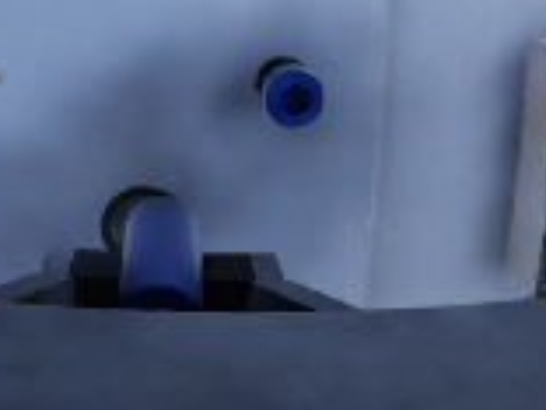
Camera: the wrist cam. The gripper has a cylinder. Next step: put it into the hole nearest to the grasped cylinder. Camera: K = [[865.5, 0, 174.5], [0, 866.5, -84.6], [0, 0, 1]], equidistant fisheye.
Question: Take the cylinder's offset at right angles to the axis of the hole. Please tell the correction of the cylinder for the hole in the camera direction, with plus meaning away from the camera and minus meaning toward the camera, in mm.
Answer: +3.8 mm
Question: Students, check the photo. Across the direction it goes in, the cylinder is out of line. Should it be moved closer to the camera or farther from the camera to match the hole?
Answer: Farther
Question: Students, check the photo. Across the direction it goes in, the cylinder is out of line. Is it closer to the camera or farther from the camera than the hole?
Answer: Closer
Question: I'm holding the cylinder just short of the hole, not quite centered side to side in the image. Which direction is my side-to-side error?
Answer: Rightward.
